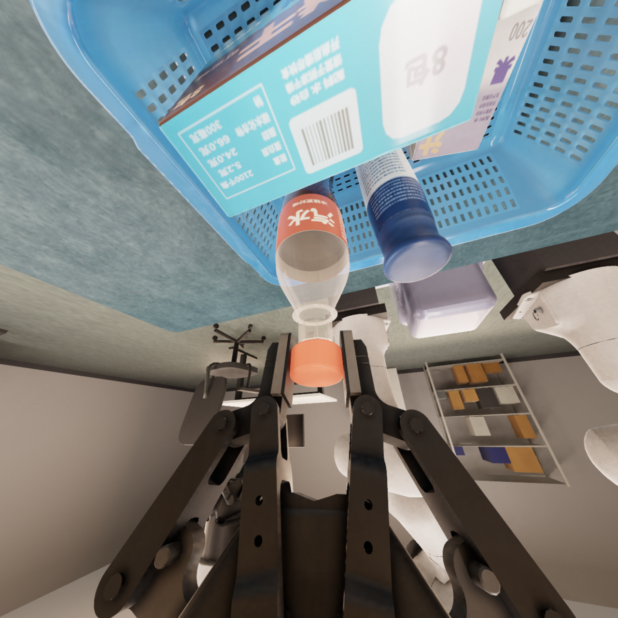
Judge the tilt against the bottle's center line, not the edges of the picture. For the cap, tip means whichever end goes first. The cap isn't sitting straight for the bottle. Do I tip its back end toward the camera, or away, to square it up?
Away

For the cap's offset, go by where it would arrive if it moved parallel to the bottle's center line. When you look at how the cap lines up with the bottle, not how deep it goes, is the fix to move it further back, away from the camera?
Yes

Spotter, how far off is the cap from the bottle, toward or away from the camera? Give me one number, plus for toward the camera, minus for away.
+15 mm

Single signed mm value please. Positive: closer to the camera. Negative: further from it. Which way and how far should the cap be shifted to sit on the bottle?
-15
